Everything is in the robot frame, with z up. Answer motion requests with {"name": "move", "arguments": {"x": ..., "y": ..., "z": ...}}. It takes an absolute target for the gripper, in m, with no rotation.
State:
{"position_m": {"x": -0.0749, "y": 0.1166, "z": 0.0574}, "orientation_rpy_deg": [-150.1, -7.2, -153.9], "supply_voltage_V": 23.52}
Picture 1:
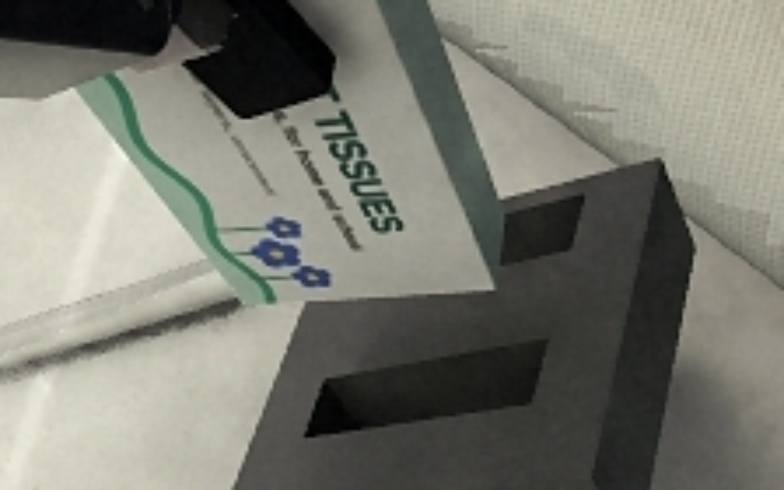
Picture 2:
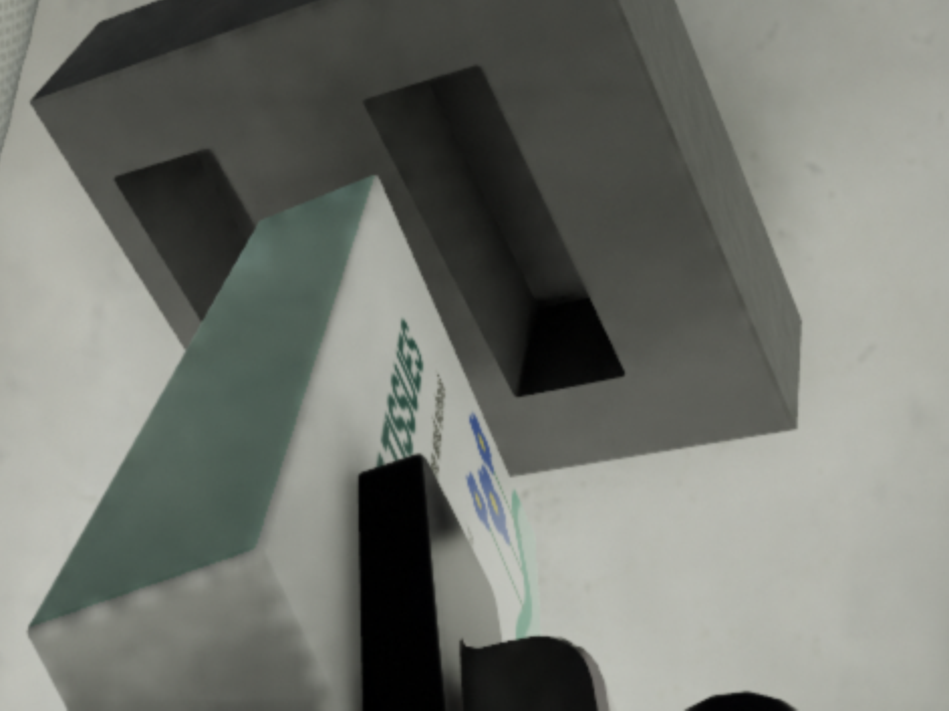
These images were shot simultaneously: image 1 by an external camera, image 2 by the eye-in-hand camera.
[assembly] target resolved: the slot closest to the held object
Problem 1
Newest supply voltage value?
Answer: 23.52 V
